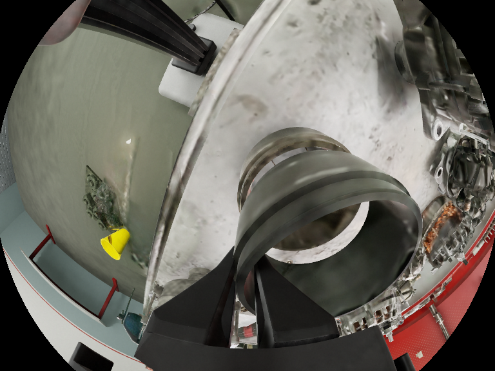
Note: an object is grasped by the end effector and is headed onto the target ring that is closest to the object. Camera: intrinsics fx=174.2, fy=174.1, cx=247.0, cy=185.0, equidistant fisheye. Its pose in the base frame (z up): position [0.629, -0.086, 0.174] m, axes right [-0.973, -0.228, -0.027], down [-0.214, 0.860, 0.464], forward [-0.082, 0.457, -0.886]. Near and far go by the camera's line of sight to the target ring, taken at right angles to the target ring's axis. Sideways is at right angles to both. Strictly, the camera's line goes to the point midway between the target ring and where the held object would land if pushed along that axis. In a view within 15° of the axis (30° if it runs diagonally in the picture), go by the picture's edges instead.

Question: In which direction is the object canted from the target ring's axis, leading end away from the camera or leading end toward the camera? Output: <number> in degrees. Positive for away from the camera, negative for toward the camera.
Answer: 4

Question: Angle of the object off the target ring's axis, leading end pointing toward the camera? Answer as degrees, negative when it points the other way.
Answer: -4

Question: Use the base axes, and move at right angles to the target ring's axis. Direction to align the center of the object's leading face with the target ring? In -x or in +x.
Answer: +x

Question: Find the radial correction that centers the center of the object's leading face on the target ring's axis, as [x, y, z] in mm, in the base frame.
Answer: [5.9, -4.9, 0.0]

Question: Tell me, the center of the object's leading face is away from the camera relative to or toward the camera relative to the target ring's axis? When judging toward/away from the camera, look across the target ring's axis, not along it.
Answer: Away

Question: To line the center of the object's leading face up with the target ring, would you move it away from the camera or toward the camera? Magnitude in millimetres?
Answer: Toward, 7.6 mm

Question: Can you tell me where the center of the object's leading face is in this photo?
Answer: [314, 220]

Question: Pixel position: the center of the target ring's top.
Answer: [307, 207]

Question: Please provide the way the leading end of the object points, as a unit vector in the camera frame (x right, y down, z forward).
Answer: [0.04, -0.40, 0.91]

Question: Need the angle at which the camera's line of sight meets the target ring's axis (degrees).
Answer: 39°

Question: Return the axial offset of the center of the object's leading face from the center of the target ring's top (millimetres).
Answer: 10.7 mm

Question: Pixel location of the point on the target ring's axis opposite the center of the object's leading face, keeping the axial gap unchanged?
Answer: [310, 214]

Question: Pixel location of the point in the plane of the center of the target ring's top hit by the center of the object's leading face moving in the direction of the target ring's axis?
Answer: [310, 212]
